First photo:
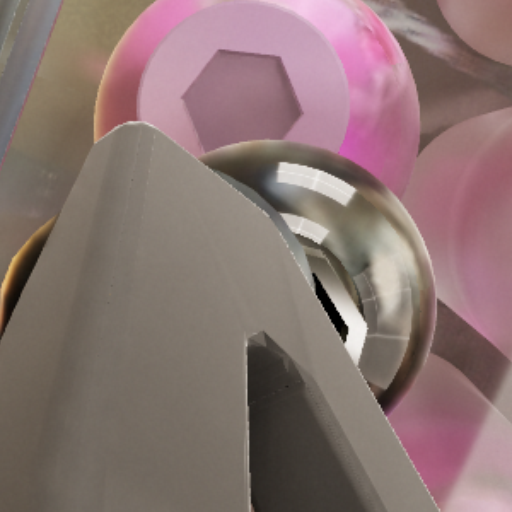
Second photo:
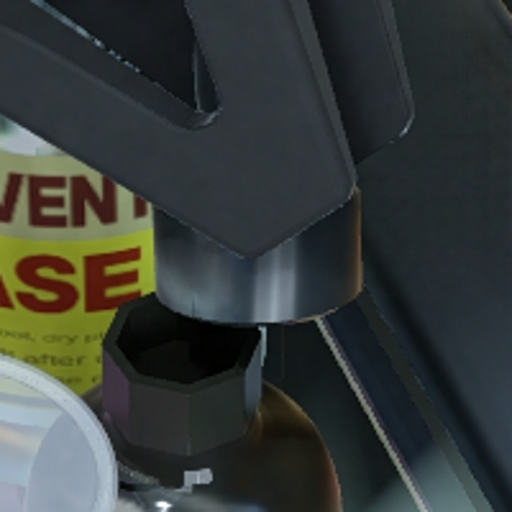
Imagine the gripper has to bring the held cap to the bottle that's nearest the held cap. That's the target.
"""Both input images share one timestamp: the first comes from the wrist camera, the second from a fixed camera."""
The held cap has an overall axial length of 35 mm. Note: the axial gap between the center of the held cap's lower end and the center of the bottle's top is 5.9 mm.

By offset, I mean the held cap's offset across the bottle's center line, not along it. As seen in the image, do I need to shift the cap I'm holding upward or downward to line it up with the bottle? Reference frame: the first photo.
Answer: downward
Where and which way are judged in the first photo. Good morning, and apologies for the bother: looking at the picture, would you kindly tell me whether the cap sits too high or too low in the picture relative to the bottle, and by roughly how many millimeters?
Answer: Too high, by 5.2 mm
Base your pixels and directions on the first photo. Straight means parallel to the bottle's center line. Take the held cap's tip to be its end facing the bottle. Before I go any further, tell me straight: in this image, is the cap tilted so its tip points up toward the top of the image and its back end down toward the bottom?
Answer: Yes
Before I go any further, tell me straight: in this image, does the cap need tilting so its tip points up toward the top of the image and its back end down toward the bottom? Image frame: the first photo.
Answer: No
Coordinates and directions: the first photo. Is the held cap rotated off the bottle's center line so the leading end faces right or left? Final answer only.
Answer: Right
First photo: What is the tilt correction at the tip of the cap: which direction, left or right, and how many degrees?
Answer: Left, 13°
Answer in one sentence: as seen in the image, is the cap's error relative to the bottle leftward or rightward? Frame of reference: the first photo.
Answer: Its error is leftward.
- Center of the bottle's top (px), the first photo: (263, 339)
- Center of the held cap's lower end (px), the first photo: (183, 285)
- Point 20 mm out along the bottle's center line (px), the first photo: (257, 388)
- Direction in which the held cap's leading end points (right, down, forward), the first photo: [0.41, -0.37, 0.84]
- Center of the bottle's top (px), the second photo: (182, 338)
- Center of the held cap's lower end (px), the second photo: (259, 296)
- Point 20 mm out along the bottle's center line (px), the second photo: (181, 198)
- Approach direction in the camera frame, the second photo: [-0.05, 0.73, 0.68]
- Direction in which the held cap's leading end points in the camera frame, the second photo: [0.01, 0.94, 0.34]
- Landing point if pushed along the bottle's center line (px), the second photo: (258, 336)
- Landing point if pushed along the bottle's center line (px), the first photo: (189, 277)
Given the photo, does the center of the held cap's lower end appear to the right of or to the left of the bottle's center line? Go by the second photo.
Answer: Right
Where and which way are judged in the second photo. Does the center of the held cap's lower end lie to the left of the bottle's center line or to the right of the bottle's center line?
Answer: Right
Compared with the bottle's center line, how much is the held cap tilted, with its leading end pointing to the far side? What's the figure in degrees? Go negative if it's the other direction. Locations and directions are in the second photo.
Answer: -23
